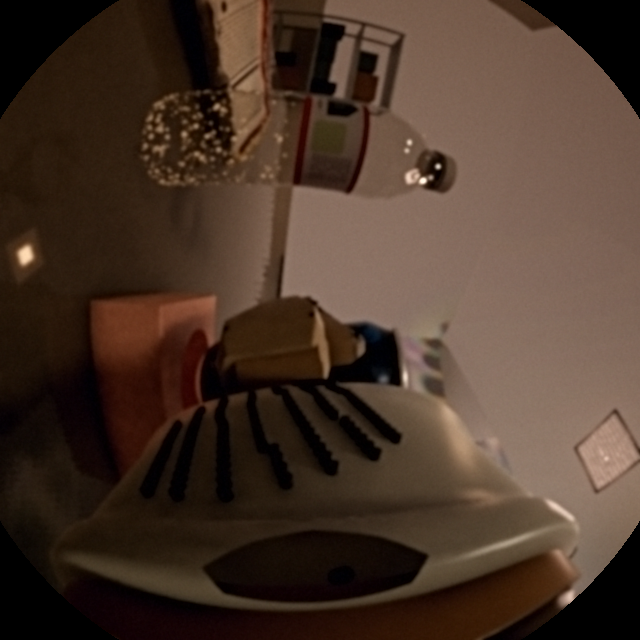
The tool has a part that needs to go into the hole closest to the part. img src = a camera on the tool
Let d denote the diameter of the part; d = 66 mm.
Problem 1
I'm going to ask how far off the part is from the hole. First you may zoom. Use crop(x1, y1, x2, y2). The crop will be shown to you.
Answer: crop(90, 270, 410, 590)
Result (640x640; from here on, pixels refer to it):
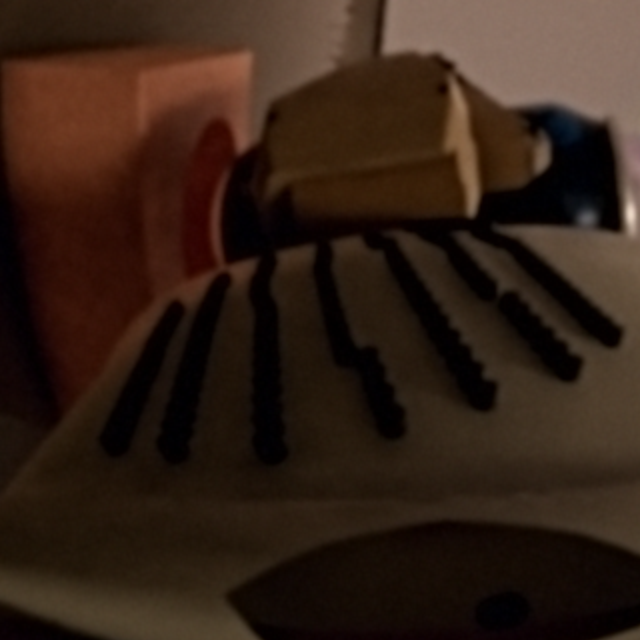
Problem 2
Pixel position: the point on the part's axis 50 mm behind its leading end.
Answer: (389,225)
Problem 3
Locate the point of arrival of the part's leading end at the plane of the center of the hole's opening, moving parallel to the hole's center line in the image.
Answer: (217,223)
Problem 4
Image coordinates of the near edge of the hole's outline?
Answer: (182,208)
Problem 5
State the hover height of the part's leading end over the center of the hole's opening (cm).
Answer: 1.6 cm
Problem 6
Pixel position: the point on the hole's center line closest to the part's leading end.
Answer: (258,218)
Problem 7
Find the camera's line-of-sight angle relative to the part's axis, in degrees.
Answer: 53.8°
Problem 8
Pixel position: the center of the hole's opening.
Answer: (215,213)
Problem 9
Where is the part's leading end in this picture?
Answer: (259,228)
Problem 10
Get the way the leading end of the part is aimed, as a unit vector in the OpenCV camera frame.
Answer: [-0.97, 0.12, 0.23]
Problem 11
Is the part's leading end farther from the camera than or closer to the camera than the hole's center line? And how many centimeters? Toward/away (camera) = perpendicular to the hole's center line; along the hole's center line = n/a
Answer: Hard to tell from this view: probably between 0.3 cm closer and 0.8 cm farther. I'd look again from closer, or from another side.
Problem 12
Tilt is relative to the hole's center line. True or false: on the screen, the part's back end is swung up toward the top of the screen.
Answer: True
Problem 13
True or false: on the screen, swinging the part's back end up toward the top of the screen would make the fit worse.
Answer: True
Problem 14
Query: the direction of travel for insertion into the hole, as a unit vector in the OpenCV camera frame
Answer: [-0.99, -0.08, -0.15]
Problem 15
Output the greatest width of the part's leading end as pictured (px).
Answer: 152 px
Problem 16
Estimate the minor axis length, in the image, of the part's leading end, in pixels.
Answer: 89 px
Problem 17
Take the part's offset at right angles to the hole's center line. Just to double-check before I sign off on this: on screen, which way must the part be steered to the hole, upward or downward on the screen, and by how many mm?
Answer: Upward, 3 mm
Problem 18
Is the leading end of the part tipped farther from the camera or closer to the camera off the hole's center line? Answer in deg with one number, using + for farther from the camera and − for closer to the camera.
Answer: 24.2
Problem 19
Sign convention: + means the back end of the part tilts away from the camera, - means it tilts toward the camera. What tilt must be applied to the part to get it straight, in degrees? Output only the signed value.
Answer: +24.2
